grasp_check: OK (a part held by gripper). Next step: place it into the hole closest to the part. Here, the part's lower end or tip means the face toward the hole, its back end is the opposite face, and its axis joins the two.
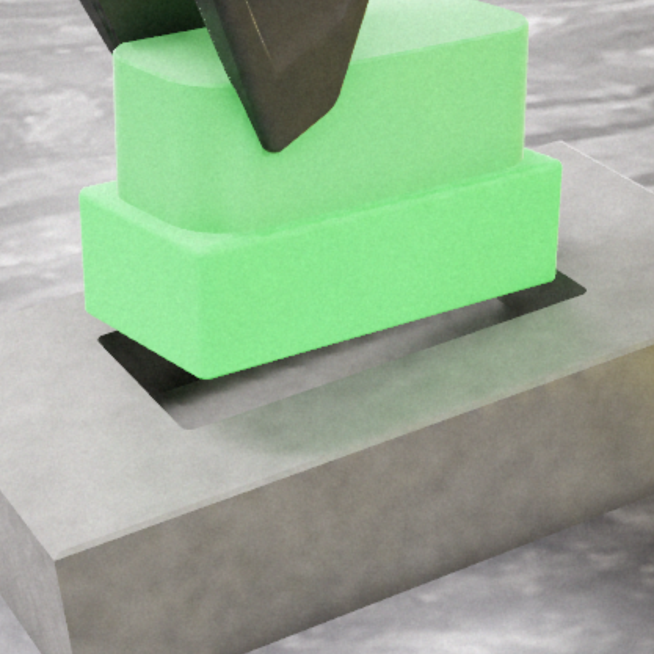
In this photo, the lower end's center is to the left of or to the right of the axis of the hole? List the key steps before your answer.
Lower end at [324, 294], hole at [340, 314]
Gap along the axis ≈ 6.1 mm
Pushed straight in, it lands at [328, 331]
Its miss has a component of 13.7 px to the left
Scale that way ≈ 6.8 px/mm
Offset = 13.7 / 6.8 = 2.0 mm
Answer: left

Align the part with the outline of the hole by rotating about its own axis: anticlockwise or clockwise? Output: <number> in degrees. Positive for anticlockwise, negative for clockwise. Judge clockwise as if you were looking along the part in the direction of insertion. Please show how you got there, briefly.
Across its lower end, its midline runs from [139, 344] to [489, 250]
Matched to the hole, that would run from [121, 331] to [510, 260]
So it's rolled about 10° anticlockwise
Answer: -10

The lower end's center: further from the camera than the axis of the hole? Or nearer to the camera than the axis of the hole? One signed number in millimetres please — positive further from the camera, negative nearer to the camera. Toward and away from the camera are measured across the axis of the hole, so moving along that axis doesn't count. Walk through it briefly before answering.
Lower end at [324, 294], hole at [340, 314]
Gap along the axis ≈ 6.1 mm
Pushed straight in, it lands at [328, 331]
Its miss has a component of 15.4 px nearer to the camera
Scale that way ≈ 3.18 px/mm
Offset = 15.4 / 3.18 = 4.8 mm
Answer: -4.8

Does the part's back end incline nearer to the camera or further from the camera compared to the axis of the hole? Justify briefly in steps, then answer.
If it were straight, the part would be seen about 63° from end-on
It's seen about 69° from end-on
Its back end leans 69 - 63 = 6° further from the camera, so its lower end points nearer to the camera
Answer: further

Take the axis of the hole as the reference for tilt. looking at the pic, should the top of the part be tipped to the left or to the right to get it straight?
left

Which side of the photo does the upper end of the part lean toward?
The right.

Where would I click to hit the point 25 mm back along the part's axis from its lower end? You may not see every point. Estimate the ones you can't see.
[325, 128]

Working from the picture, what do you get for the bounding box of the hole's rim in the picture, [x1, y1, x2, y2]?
[94, 214, 591, 432]

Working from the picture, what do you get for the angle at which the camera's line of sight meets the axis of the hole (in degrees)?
62°

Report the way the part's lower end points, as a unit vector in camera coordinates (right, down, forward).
[0.00, 0.93, 0.38]

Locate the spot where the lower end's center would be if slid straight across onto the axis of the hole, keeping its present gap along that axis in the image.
[336, 278]

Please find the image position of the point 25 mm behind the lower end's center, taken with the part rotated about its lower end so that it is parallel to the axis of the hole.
[305, 136]

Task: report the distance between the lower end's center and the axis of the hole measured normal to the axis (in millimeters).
5.3 mm
